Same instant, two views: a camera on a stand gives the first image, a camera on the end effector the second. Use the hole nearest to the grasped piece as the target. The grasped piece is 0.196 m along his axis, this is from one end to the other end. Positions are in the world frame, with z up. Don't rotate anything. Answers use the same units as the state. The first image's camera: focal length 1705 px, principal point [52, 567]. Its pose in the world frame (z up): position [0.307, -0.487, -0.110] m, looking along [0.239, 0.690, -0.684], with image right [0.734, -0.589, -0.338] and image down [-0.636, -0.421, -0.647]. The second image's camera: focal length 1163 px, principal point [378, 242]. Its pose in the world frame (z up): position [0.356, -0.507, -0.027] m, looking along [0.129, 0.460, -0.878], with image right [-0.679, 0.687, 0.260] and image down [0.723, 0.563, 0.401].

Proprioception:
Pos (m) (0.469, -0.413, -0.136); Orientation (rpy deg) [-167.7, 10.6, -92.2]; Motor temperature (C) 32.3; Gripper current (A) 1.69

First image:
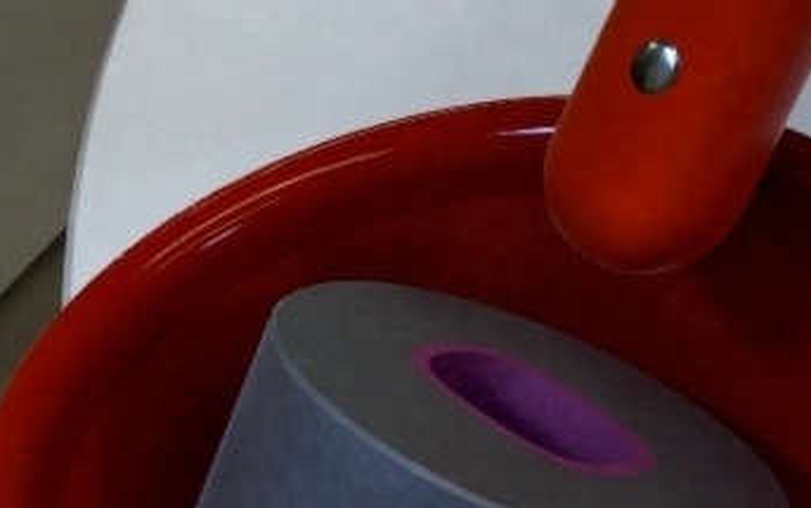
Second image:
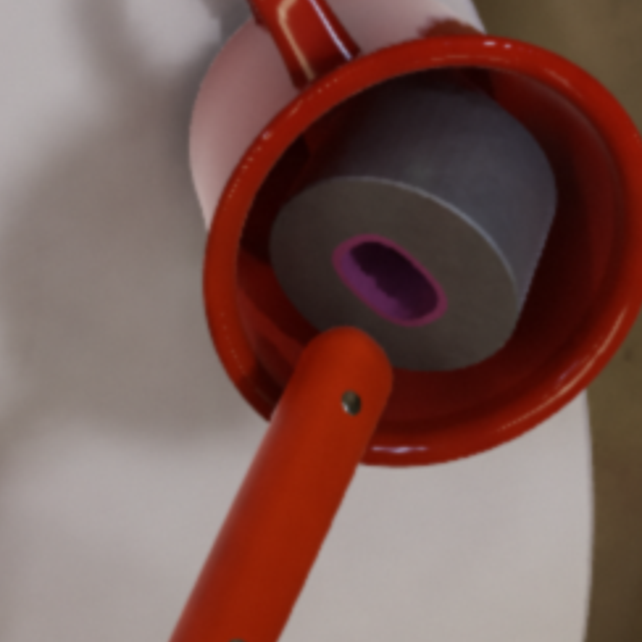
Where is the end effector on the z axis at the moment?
-0.136
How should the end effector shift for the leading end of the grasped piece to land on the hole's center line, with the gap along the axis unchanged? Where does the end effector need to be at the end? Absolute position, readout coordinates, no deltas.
(0.468, -0.414, -0.135)
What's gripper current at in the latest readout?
1.69 A
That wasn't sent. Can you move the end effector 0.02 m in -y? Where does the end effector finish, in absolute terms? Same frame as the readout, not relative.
(0.469, -0.433, -0.136)
